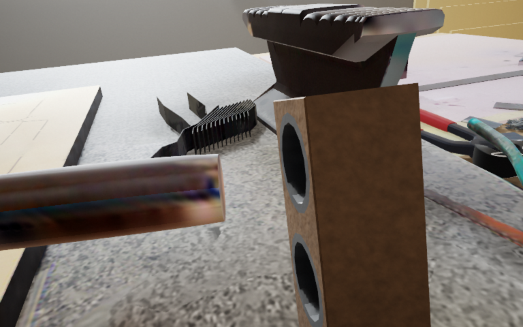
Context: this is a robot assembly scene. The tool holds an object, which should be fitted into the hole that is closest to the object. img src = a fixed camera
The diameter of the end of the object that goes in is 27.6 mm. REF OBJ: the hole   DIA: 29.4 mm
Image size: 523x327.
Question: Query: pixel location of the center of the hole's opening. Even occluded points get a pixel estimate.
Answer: [292, 163]
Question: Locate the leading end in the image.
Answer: [222, 187]
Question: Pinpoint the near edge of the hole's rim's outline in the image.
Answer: [304, 160]
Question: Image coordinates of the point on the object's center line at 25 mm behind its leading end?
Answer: [155, 194]
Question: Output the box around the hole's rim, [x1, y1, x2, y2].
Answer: [282, 122, 306, 203]
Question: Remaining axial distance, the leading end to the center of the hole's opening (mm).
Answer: 25.2 mm
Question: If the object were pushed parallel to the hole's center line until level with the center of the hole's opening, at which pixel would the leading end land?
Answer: [287, 177]
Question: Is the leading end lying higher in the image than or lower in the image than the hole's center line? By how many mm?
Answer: 4.7 mm lower
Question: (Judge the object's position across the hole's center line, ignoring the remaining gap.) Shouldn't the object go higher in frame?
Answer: Yes
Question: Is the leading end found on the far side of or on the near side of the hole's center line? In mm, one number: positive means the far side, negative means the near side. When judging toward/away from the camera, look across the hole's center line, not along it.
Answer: 12.3
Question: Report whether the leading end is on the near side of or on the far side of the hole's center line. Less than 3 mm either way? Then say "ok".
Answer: Far side
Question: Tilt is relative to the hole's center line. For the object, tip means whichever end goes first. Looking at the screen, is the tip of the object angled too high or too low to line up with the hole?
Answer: Too low
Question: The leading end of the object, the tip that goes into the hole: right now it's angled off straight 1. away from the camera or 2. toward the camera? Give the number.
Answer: 2
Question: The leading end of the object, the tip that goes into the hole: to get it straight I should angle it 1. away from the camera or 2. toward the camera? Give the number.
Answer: 1
